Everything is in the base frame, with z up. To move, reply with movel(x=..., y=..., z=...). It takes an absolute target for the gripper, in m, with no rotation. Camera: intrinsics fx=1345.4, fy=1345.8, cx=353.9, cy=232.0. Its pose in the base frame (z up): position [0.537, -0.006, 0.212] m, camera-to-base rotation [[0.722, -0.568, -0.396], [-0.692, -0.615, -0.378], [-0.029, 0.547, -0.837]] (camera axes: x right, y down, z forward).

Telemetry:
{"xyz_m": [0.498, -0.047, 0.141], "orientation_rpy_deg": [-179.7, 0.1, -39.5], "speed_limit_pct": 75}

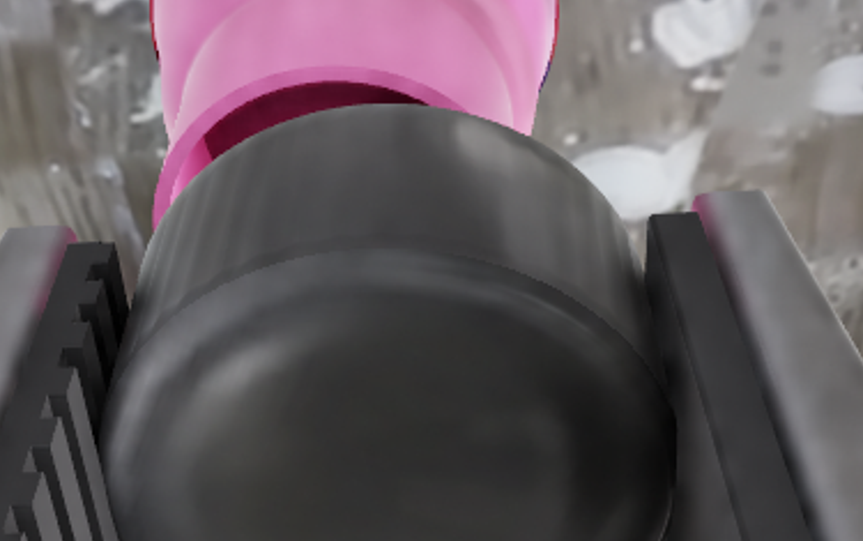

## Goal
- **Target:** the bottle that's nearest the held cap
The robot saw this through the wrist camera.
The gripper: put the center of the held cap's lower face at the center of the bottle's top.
movel(x=0.496, y=-0.043, z=0.132)
